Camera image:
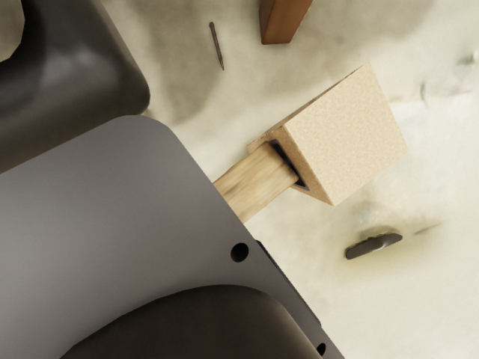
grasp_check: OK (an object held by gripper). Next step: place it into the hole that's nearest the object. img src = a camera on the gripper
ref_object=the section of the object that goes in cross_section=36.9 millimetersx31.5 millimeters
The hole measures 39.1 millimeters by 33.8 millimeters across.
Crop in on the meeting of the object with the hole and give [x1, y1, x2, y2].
[200, 90, 330, 220]
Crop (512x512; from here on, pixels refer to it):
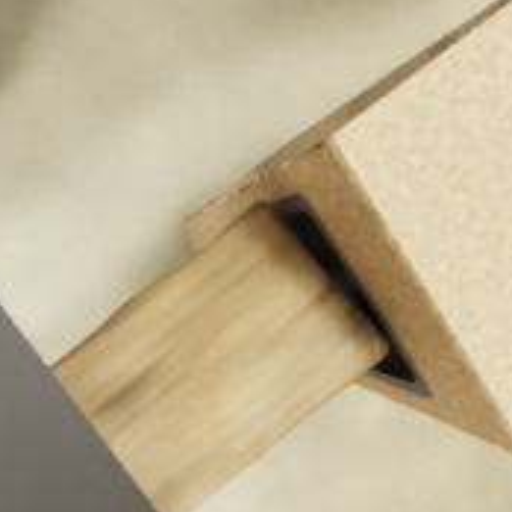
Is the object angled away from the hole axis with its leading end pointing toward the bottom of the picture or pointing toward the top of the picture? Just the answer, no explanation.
up
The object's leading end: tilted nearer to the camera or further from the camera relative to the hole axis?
further
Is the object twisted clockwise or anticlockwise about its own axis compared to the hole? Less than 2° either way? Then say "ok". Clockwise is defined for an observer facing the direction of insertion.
anticlockwise
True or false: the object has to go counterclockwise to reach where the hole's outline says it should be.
False.
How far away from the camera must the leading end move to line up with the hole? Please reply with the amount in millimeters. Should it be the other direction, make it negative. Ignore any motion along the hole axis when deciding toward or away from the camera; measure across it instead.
1.3
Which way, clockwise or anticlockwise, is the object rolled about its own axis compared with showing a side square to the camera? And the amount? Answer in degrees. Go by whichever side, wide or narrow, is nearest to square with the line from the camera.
0°
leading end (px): (309, 287)
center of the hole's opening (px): (327, 296)
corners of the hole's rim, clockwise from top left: (251, 224), (306, 207), (423, 387), (341, 358)
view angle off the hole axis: 73°
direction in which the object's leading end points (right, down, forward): [0.78, -0.62, 0.05]
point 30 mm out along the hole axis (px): (209, 384)
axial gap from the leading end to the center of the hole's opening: 2.2 mm
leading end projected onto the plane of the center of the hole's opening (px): (317, 281)
